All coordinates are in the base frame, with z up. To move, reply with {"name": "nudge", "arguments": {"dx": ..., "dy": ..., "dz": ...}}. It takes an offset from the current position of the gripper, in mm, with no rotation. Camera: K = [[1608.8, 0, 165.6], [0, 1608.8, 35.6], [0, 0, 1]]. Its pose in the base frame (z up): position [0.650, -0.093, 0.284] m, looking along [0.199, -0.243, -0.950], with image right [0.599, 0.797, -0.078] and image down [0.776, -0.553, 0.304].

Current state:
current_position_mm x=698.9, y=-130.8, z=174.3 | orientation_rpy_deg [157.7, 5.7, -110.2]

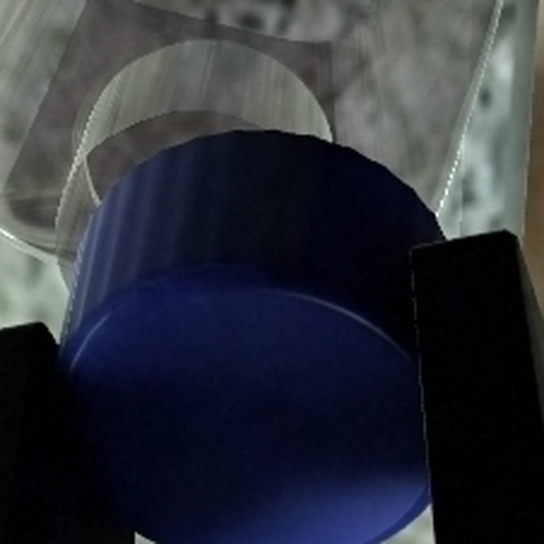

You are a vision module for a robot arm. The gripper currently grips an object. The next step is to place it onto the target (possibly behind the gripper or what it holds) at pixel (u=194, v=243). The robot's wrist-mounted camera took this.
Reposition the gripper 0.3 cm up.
{"name": "nudge", "arguments": {"dx": 0.0, "dy": 0.0, "dz": 3.0}}

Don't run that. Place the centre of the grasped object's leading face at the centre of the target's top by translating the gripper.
{"name": "nudge", "arguments": {"dx": -1.8, "dy": -6.8, "dz": -13.8}}
